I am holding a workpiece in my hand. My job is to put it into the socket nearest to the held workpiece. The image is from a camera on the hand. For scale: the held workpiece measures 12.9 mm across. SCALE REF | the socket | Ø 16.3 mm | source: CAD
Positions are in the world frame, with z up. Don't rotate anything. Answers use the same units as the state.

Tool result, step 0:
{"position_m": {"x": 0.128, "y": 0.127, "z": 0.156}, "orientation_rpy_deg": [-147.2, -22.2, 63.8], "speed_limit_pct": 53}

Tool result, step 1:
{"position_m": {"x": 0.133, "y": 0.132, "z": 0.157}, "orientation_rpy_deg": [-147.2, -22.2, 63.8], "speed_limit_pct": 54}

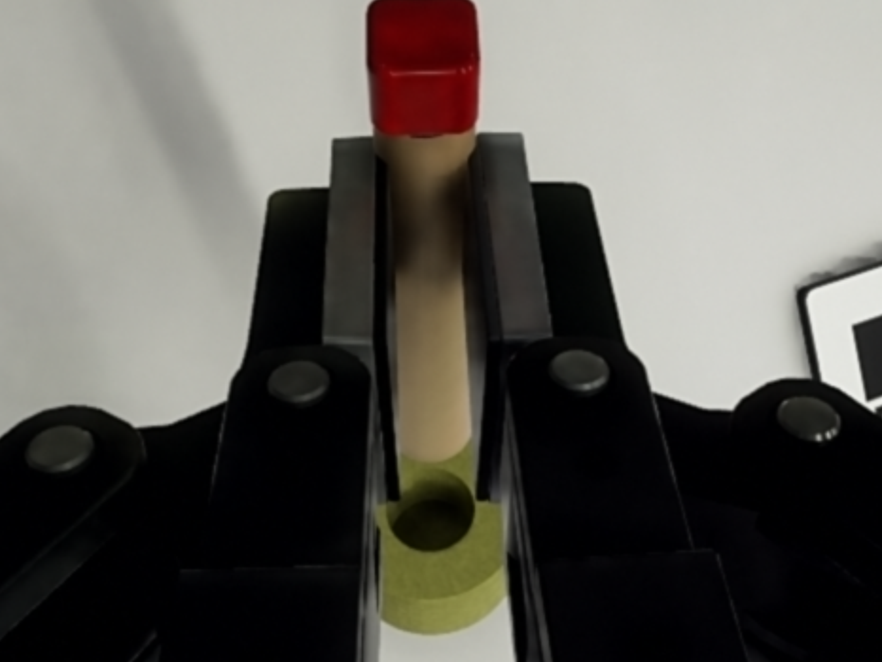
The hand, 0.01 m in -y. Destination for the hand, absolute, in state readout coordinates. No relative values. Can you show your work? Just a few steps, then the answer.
Now at {"x": 0.133, "y": 0.132, "z": 0.157}
Move by {"x": 0.000, "y": -0.010, "z": 0.000}
x: 0.133 + 0.000 = 0.133
y: 0.132 - 0.010 = 0.122
z: 0.157 + 0.000 = 0.157
Final answer: {"x": 0.133, "y": 0.122, "z": 0.157}
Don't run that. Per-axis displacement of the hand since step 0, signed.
{"x": 0.005, "y": 0.005, "z": 0.001}
